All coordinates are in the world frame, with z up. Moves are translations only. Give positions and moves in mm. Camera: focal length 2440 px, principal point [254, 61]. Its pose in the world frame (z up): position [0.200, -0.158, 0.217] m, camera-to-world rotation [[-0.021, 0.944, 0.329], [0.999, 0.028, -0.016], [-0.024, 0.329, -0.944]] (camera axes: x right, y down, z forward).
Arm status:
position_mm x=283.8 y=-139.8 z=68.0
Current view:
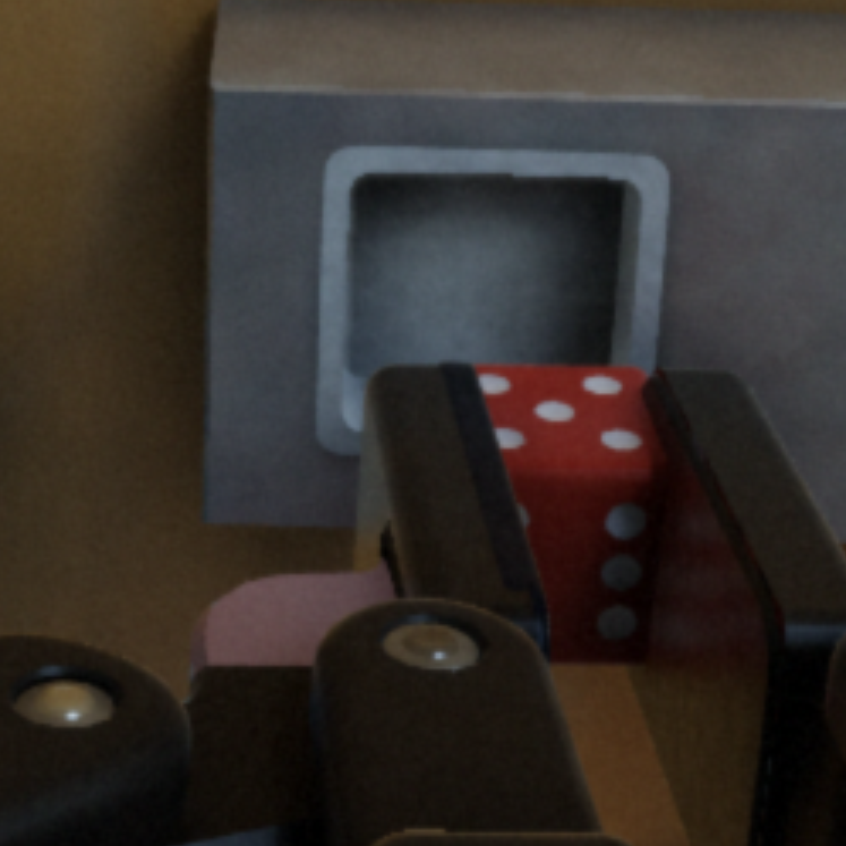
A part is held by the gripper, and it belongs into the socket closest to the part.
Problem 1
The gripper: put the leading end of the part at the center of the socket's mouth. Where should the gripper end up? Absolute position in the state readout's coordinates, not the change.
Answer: x=277.1 y=-142.5 z=57.9

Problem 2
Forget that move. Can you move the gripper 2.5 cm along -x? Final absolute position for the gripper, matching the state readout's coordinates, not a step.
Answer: x=258.8 y=-139.8 z=68.0
